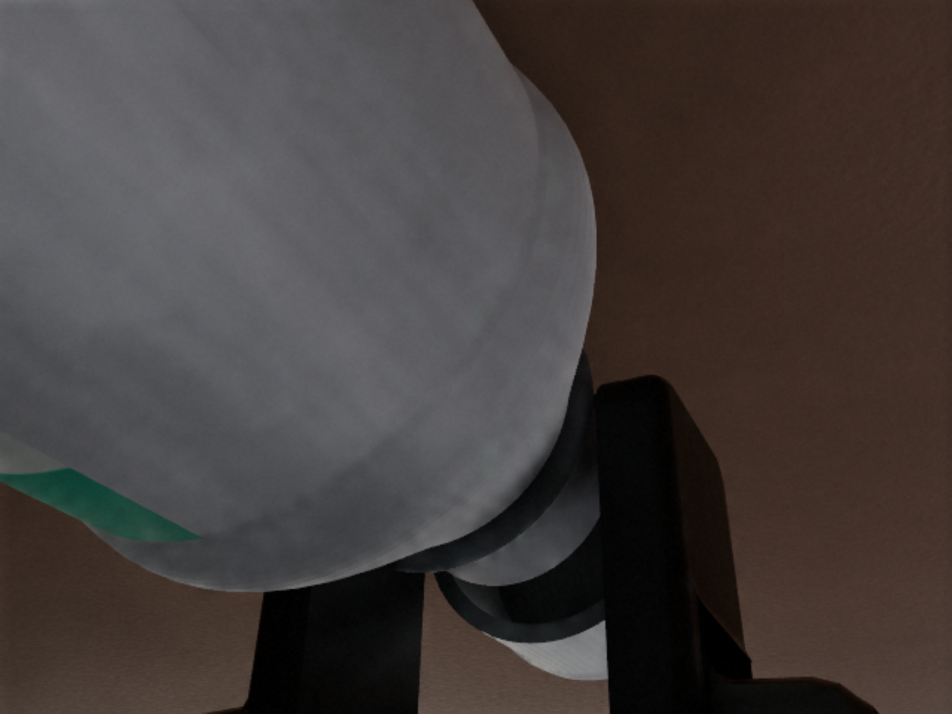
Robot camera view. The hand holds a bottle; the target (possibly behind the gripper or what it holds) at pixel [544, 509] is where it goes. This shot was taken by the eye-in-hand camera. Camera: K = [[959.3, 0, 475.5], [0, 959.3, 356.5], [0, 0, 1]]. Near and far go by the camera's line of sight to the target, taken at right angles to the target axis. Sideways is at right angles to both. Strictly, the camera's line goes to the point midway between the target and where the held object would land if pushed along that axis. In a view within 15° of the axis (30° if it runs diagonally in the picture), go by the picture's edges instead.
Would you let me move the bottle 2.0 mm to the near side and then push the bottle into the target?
Yes. It's already straight, so go ahead.
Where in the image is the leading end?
(512, 481)
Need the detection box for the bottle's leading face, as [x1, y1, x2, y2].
[418, 386, 615, 588]
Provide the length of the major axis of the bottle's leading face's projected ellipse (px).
218 px
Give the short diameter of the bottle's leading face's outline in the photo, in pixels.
177 px
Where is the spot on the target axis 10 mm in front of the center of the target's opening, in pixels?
(504, 472)
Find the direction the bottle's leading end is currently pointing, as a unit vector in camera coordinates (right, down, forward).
[0.46, 0.50, 0.73]
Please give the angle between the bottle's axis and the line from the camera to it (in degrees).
36.0°
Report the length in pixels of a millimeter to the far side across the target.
7.5
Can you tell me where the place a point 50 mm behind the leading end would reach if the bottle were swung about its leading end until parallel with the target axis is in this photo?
(203, 199)
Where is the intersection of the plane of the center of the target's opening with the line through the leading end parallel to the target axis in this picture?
(532, 499)
